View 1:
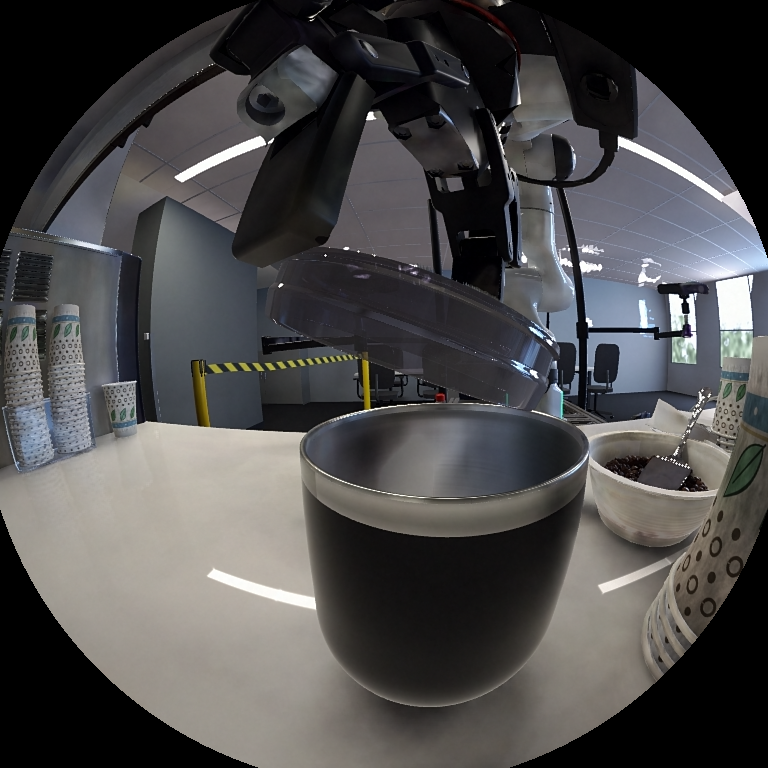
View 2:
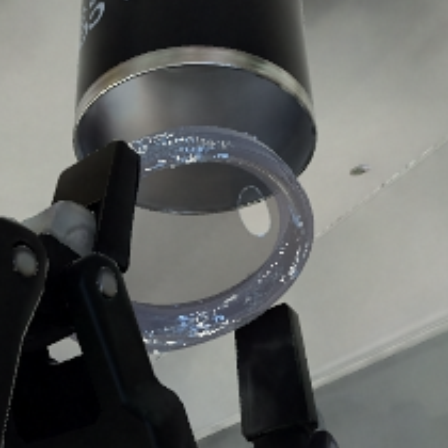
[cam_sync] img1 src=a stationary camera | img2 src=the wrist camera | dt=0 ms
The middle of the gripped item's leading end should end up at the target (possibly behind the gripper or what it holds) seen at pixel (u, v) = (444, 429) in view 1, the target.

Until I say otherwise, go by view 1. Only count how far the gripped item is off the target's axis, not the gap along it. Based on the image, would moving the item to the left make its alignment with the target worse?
Yes

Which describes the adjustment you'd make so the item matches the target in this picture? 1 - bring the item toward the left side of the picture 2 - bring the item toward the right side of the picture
2

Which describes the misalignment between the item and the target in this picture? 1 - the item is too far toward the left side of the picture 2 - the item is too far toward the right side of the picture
1

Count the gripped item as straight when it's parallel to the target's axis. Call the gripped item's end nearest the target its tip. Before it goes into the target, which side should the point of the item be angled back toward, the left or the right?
It should be angled back toward the right.

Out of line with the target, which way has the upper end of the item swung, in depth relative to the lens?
Toward the lens

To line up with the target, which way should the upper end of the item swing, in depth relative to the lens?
Away from the lens
